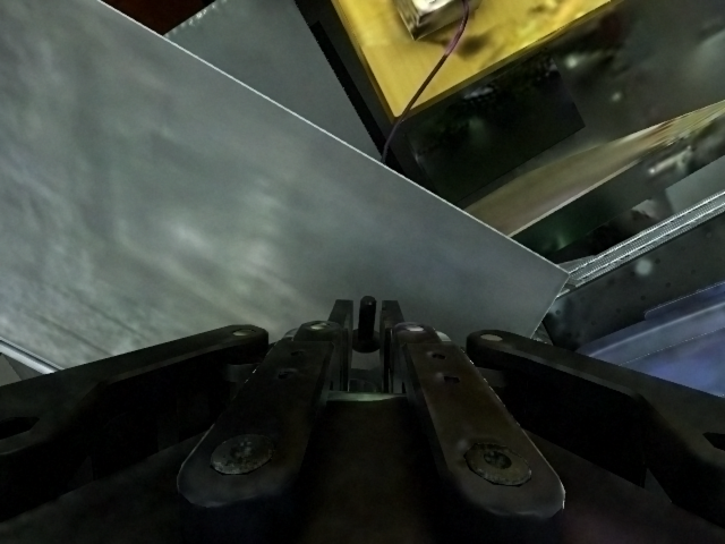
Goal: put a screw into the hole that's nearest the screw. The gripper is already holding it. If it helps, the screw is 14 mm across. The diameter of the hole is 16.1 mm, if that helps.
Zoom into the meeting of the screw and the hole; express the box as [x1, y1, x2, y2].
[260, 270, 430, 440]
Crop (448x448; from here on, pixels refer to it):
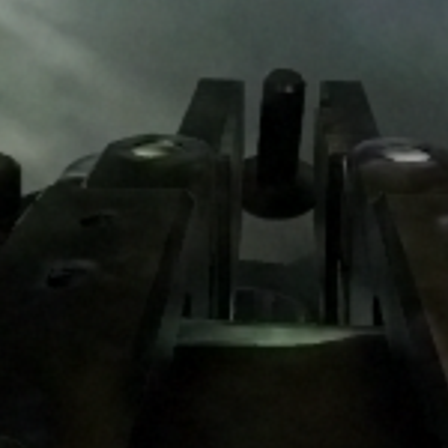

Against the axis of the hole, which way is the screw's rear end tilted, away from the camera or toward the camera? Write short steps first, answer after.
If it were straight, the screw would be seen about 71° from end-on
It's seen about 53° from end-on
Its rear end leans 71 - 53 = 18° toward the camera, so its leading end points away from the camera
Final answer: Toward
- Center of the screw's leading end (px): [273, 205]
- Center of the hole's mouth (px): [250, 313]
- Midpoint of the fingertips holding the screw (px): [279, 149]
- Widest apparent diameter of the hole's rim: 108 px
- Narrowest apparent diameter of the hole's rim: 48 px
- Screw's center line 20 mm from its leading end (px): [283, 86]
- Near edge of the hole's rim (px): [247, 339]
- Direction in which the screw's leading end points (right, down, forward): [-0.06, 0.91, 0.41]
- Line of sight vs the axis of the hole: 65 deg
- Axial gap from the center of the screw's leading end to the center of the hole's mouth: 16.9 mm
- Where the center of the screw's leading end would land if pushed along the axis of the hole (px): [265, 314]
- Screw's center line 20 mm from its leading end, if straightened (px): [283, 71]
